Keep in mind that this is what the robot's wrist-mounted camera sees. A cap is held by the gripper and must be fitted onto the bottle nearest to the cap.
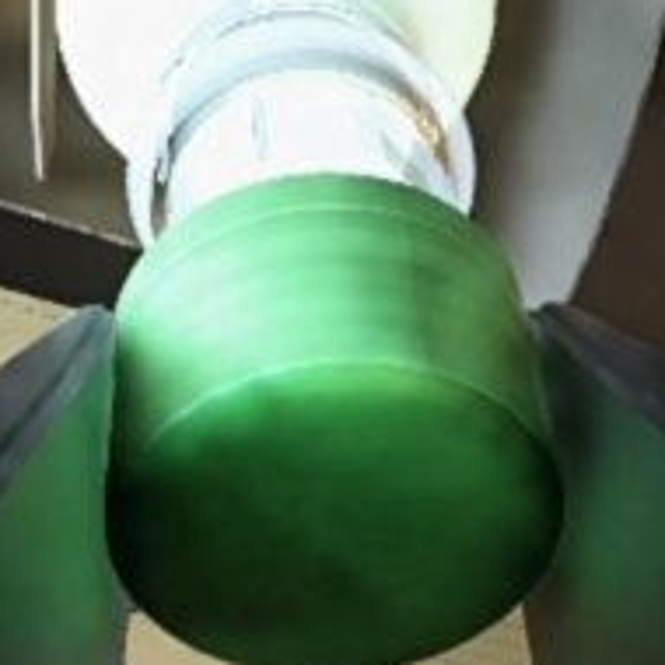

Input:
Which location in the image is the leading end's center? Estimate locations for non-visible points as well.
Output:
(320, 346)

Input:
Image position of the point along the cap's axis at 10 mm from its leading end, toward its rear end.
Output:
(330, 458)

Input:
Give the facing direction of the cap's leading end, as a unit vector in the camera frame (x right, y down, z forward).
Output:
[-0.08, -0.68, 0.73]

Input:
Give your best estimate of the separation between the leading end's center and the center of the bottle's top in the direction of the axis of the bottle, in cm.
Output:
0.48

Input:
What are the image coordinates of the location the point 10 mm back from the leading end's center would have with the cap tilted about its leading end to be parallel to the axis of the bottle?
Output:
(333, 437)

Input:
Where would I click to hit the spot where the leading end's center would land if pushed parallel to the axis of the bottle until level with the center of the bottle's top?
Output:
(315, 308)

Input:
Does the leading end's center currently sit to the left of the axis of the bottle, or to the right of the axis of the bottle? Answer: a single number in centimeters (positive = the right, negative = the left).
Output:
-0.03

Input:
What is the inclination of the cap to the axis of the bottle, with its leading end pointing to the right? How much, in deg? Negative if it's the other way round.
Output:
2

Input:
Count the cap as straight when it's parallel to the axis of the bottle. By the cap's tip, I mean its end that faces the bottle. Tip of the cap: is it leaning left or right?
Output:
Right.

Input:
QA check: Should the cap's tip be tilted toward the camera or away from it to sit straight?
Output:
The tip should be tilted 9° away from the camera.

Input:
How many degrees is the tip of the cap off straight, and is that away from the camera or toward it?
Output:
9°, toward the camera

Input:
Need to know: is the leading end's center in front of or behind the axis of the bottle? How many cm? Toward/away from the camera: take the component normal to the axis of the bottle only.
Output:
0.07 cm behind

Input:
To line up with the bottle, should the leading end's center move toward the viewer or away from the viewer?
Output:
toward
